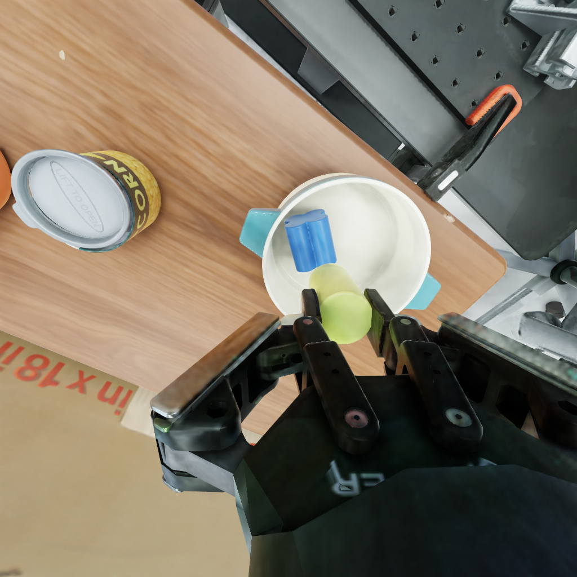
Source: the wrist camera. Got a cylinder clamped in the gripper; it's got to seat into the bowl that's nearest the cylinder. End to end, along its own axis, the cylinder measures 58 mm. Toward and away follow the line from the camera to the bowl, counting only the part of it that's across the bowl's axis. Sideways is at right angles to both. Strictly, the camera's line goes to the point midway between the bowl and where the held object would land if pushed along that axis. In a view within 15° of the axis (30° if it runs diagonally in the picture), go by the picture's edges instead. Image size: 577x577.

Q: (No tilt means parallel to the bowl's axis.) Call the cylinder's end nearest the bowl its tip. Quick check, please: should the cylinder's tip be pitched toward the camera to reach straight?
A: Yes
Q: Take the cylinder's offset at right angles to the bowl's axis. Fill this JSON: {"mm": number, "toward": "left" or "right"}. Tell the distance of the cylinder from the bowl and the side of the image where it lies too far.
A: {"mm": 15.7, "toward": "left"}
